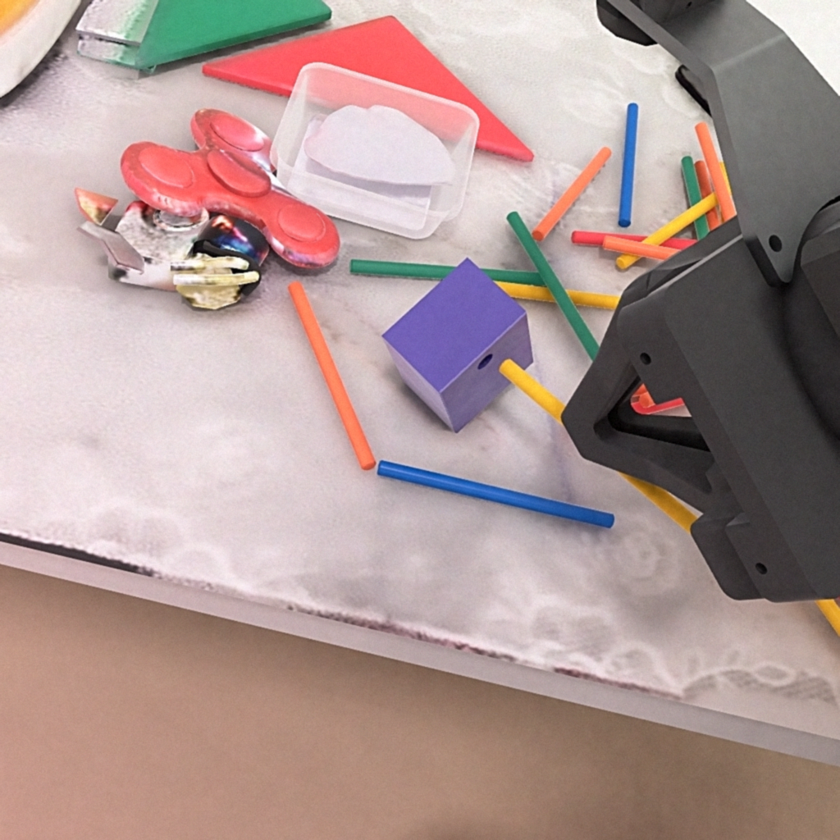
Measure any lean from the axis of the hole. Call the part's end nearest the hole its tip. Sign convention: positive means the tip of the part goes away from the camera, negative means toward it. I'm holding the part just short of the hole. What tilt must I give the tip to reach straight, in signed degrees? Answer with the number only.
-2
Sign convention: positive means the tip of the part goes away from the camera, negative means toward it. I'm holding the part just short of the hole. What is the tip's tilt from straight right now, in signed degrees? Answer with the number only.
2
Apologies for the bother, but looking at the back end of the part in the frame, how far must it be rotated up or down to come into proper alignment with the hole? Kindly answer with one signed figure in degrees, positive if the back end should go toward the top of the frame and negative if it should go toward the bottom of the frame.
-3°
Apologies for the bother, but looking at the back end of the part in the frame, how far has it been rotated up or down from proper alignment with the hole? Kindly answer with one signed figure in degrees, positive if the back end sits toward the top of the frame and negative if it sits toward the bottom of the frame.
+3°
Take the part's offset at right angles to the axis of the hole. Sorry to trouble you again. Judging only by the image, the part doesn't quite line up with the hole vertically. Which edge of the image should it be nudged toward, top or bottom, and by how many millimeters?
Bottom, 3.2 mm
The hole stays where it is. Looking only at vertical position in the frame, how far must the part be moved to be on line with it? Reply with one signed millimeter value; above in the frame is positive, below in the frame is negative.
-3.2 mm
